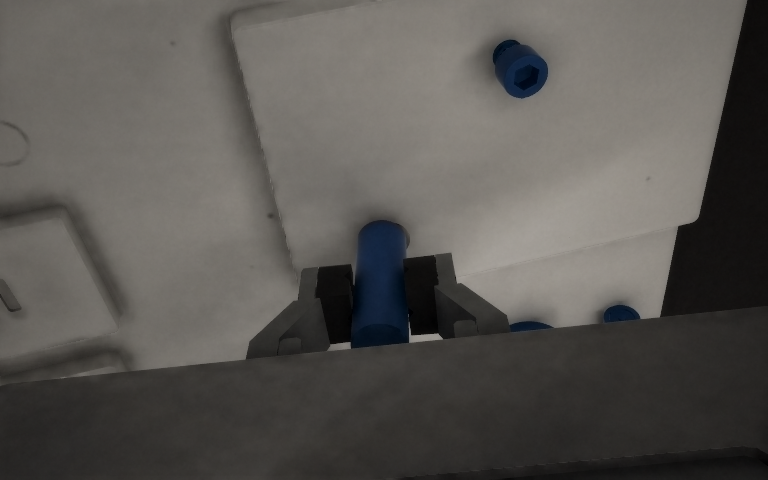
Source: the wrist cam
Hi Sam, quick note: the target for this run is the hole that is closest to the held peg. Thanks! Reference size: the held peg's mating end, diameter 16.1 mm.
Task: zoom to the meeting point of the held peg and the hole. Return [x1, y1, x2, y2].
[310, 110, 560, 360]
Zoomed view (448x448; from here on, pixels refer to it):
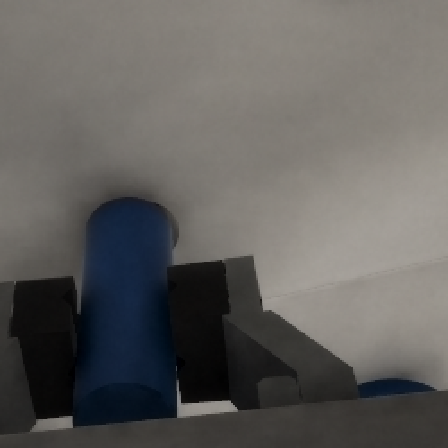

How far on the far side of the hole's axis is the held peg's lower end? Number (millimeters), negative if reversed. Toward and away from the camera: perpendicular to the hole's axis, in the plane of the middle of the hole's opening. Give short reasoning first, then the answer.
Leading end at [128, 231], hole at [135, 238]
Gap along the axis ≈ 3.5 mm
Pushed straight in, it lands at [125, 220]
Its miss has a component of 20.4 px closer to the camera
Scale that way ≈ 4.1 px/mm
Offset = 20.4 / 4.1 = 5.0 mm
So: -5.0

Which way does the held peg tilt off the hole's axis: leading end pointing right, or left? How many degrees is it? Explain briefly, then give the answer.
Leading end at [128, 231]
30 mm back along its center line: [127, 337]
If it were straight, that would be at [166, 340]
The difference has a component of 35.3 px left
At about 6.05 px/mm, that's 35.3 / 6.05 = 5.8 mm
Its tail end leans asin(5.8 / 30) = 11° that way, so its leading end points right
So: right, 11°

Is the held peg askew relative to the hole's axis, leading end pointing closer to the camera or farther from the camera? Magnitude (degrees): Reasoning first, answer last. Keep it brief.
If it were straight, the held peg would be seen about 40° from end-on
It's seen about 35° from end-on
Its tail end leans 40 - 35 = 5° closer to the camera, so its leading end points farther from the camera
So: farther, 5°

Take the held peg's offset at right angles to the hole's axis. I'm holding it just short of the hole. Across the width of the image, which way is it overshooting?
To the left.

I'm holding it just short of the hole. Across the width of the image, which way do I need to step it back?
To the right.

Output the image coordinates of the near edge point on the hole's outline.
[124, 205]

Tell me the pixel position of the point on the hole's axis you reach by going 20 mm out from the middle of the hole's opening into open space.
[159, 307]

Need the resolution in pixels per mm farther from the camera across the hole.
4.0

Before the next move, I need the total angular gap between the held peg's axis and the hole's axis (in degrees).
13°
